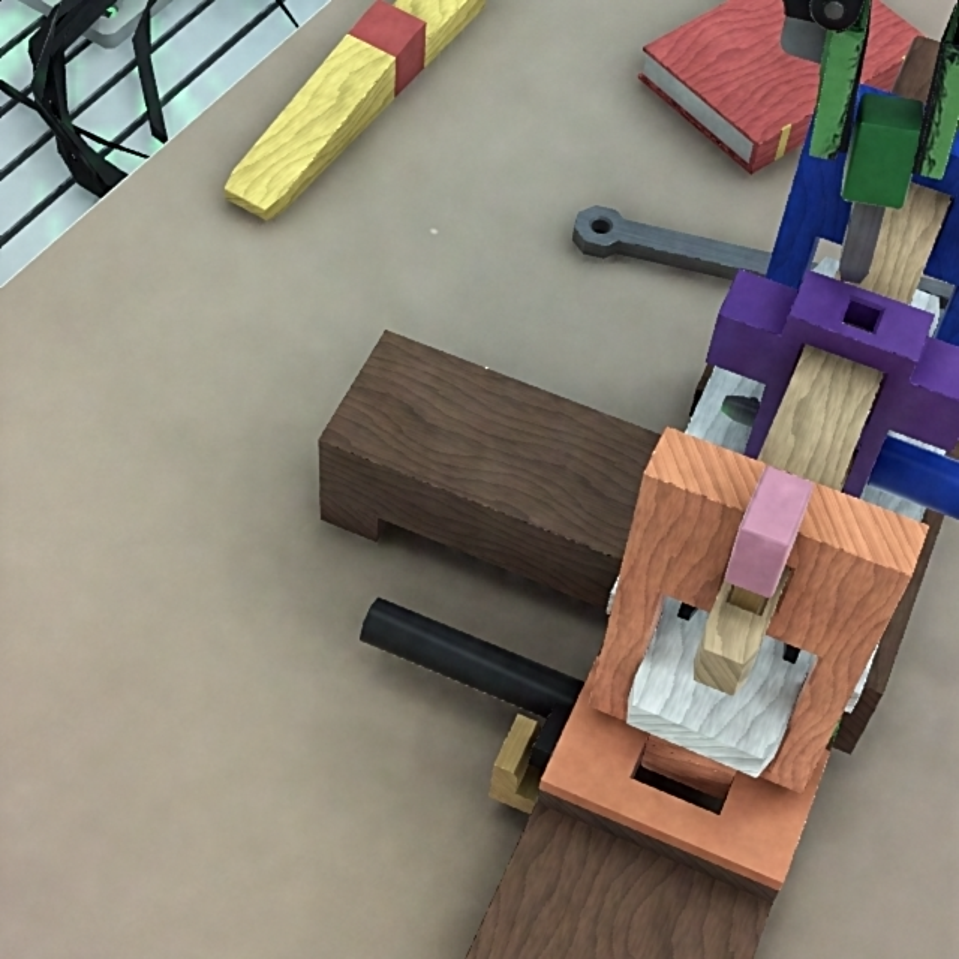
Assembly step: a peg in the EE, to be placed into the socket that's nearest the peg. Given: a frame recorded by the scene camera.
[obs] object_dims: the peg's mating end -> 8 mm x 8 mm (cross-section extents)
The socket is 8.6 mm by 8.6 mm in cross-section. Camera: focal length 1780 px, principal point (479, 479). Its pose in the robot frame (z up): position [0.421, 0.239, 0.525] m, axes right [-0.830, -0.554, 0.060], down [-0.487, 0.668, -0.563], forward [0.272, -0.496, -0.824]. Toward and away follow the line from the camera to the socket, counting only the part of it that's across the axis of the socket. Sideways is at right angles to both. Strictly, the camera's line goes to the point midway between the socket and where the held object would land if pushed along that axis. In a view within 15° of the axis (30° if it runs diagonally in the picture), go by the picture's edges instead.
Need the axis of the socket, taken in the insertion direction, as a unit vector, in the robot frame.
[0.00, 0.00, -1.00]
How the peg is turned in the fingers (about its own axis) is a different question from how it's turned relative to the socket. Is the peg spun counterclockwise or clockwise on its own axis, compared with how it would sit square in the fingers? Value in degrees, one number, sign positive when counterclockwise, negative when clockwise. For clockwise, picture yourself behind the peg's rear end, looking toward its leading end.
5
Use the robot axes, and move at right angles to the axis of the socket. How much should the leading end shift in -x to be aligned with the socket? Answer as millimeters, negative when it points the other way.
7
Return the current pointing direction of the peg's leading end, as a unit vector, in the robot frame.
[-0.12, 0.16, -0.98]
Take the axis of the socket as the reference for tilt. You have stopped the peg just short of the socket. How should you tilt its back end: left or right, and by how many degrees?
Right, 5°
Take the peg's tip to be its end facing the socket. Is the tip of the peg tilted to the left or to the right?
The tip is tilted to the right.
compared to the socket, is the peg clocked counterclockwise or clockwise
counterclockwise
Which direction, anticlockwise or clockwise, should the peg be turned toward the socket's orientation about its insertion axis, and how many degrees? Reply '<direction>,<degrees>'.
clockwise,11
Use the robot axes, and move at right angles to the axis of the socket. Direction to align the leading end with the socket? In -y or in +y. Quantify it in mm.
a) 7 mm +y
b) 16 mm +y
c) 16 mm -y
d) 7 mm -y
a
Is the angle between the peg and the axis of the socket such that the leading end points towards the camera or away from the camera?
towards
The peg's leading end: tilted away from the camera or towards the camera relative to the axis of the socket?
towards
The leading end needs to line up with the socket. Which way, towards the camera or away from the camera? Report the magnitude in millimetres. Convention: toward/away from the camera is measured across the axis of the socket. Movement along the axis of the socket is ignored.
8 mm towards
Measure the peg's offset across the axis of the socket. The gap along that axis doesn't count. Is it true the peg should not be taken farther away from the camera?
Yes
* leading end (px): (851, 277)
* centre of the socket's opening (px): (861, 314)
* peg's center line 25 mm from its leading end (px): (870, 200)
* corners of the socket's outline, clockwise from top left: (850, 296), (883, 308), (873, 332), (840, 320)
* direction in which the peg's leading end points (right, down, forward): [-0.05, 0.72, 0.69]
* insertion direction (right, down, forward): [-0.06, 0.56, 0.82]
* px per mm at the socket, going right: 3.8
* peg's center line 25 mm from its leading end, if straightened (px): (873, 213)
